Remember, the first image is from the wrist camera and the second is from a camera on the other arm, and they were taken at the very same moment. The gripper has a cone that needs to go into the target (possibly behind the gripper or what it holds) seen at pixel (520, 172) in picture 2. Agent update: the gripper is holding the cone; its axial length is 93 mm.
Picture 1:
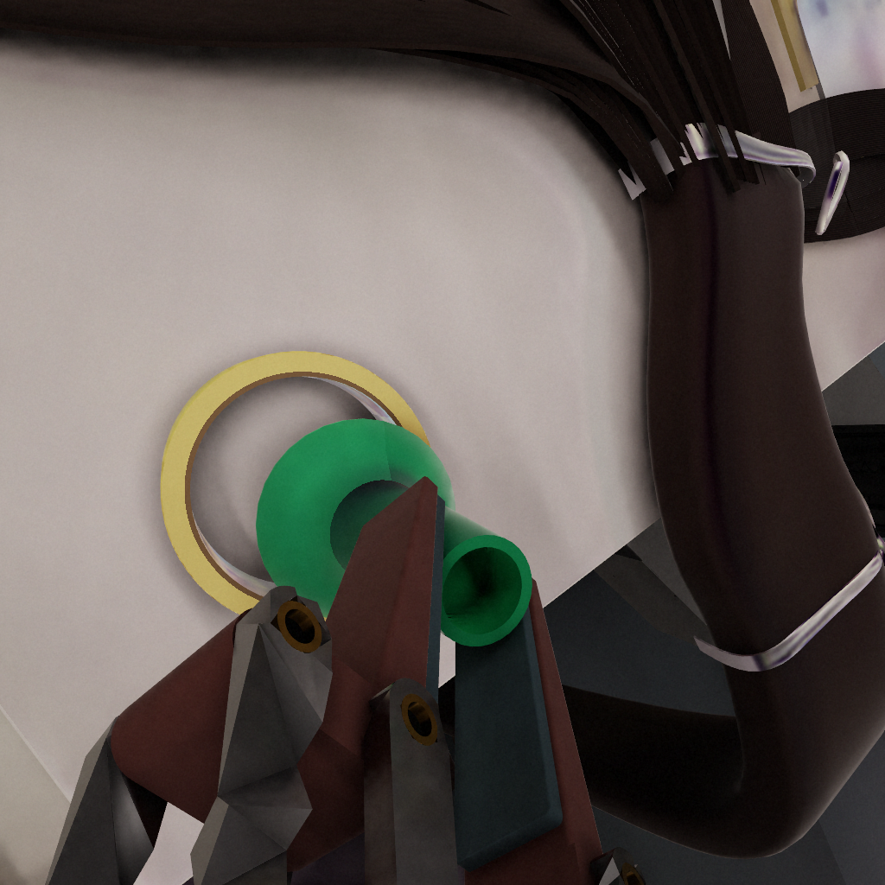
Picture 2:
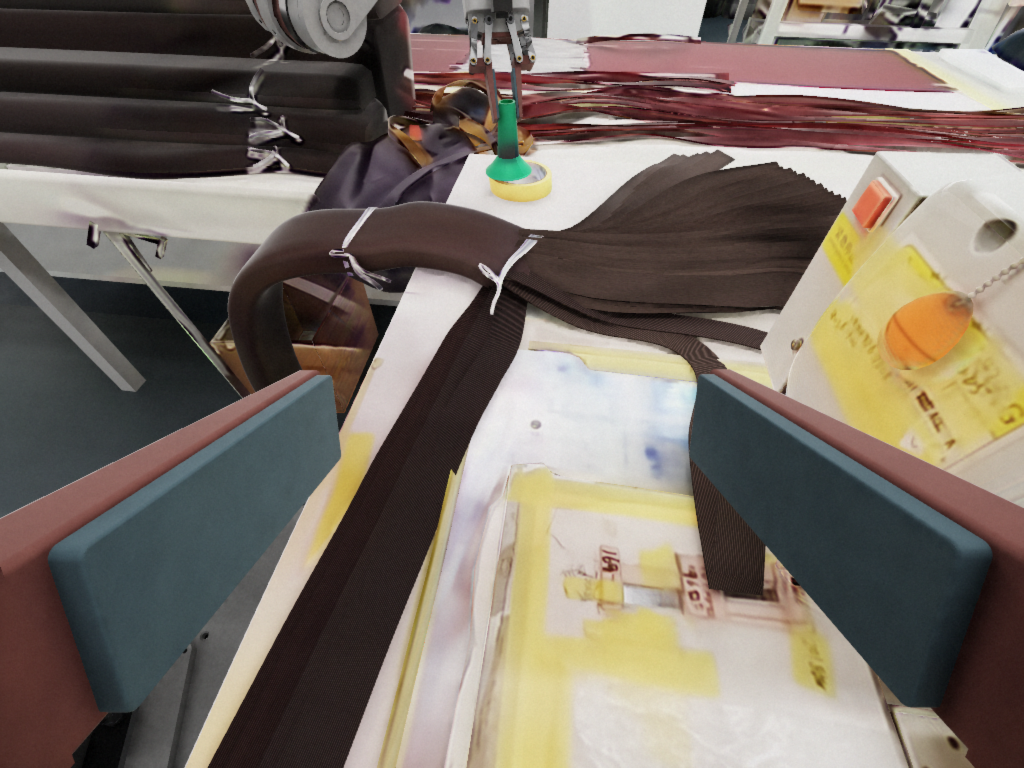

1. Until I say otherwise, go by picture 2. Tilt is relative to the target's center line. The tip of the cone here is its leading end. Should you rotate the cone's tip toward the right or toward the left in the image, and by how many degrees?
Toward the left, 2°
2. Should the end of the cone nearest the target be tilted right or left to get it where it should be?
left
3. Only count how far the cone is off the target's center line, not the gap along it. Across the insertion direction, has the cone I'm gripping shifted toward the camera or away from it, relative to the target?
It has shifted toward the camera.
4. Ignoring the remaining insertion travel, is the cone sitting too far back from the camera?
No.
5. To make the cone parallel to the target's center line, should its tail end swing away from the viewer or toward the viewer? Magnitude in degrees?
2 degrees toward
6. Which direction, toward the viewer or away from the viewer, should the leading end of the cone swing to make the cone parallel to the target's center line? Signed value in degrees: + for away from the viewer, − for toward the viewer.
+2
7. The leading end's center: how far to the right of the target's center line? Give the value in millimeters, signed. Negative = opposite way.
-17
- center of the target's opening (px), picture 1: (313, 489)
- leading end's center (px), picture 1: (360, 518)
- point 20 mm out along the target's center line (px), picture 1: (326, 494)
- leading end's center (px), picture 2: (508, 171)
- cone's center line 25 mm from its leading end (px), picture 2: (508, 153)
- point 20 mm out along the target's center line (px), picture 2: (520, 159)
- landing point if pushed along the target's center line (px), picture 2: (508, 174)
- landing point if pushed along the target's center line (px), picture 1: (357, 517)
